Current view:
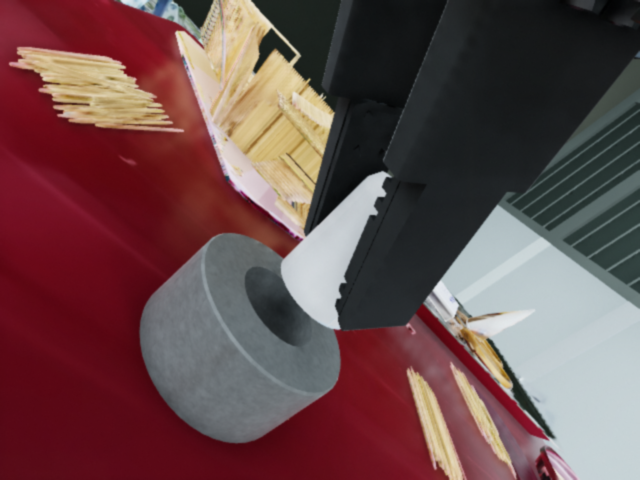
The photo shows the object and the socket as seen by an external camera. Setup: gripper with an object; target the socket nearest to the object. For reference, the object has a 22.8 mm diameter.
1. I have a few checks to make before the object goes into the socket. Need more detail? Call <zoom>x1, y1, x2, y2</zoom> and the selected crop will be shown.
<zoom>190, 240, 380, 430</zoom>
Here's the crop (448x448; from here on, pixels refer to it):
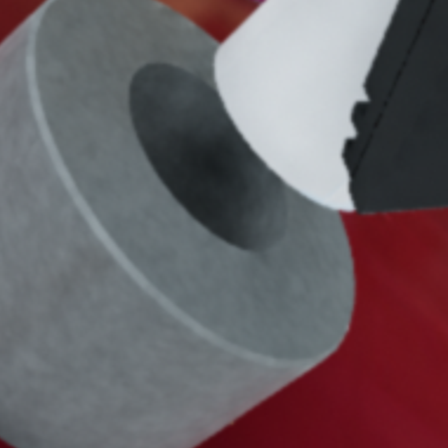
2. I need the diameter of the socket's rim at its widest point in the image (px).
224
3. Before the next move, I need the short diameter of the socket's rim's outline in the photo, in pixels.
103
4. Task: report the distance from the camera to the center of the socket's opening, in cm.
10.2 cm
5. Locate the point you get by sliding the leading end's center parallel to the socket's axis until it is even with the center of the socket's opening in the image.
x=211, y=187
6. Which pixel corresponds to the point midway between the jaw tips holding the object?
x=376, y=76
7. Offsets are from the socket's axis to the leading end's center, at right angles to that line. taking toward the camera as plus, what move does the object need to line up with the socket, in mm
-5 mm
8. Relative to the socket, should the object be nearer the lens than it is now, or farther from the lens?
Farther
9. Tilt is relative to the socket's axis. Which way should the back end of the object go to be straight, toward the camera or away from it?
Away from the camera, by 5°.
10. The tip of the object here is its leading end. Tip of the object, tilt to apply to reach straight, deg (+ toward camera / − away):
5°
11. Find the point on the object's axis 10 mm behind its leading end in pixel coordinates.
x=360, y=60
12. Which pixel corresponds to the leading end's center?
x=296, y=119
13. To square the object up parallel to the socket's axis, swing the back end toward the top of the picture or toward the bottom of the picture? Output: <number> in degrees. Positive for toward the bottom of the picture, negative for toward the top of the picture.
4
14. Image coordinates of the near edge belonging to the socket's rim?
x=164, y=188
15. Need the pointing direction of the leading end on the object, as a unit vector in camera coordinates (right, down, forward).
[-0.66, 0.66, 0.34]
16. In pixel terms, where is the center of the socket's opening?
x=212, y=152
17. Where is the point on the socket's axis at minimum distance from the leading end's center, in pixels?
x=293, y=87
